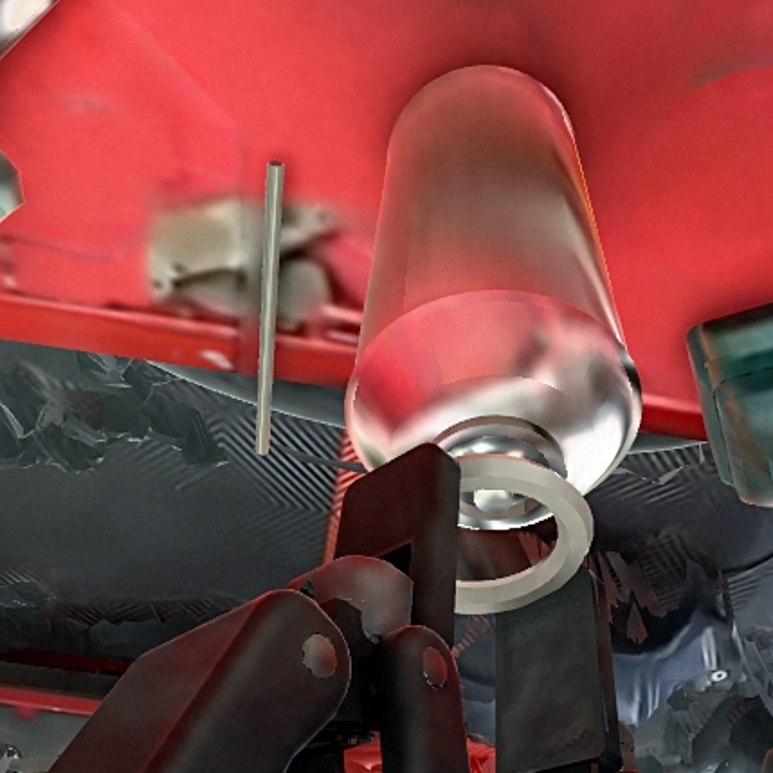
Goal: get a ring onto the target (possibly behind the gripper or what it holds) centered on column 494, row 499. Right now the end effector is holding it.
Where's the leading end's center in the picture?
[478, 528]
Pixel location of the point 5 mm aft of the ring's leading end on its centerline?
[480, 548]
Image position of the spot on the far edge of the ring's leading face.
[481, 594]
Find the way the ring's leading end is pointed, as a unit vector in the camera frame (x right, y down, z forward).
[0.00, -0.69, 0.72]
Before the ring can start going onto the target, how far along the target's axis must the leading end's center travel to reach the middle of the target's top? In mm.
13 mm
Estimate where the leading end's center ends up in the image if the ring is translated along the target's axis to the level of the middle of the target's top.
[477, 479]
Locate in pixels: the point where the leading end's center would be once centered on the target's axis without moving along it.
[496, 548]
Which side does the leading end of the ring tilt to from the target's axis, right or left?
left
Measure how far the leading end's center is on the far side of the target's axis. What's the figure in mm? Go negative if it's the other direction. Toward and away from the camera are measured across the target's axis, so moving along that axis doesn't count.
-6
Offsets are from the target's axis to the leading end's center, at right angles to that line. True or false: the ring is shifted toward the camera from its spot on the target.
True
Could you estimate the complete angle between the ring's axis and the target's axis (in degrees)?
4 deg
